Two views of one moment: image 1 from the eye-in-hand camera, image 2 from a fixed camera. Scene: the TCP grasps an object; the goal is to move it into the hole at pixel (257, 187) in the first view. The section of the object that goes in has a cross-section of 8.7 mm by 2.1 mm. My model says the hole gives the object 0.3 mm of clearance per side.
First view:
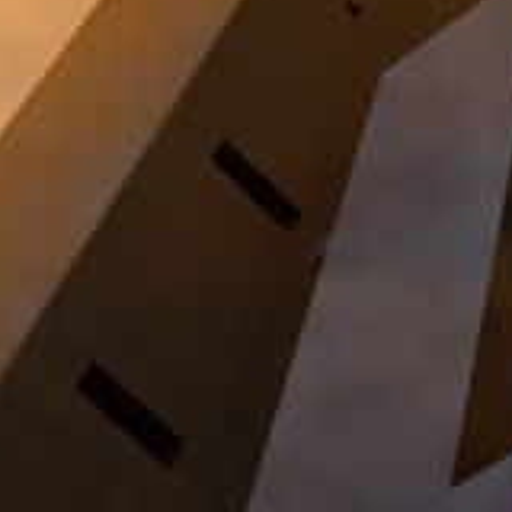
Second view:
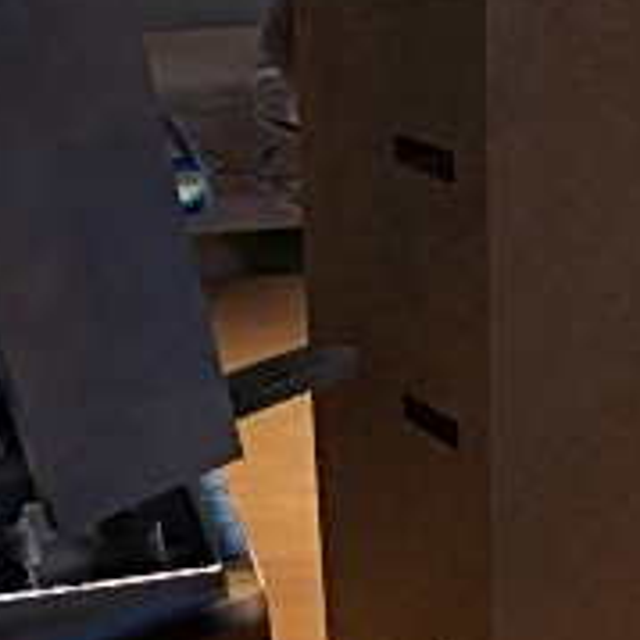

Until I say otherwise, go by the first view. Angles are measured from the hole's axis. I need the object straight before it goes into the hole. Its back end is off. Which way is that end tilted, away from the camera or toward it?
Away from the camera.

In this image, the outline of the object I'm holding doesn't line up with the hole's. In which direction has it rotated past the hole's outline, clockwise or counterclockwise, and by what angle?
Counterclockwise, 5°.

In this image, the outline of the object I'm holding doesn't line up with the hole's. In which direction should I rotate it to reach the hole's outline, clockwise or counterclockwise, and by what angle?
Clockwise, 5°.

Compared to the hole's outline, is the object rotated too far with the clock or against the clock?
against

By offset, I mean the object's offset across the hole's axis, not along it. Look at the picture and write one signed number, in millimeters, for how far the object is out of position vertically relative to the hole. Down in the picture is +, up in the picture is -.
+9.1 mm

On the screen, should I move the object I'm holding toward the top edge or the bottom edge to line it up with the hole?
top
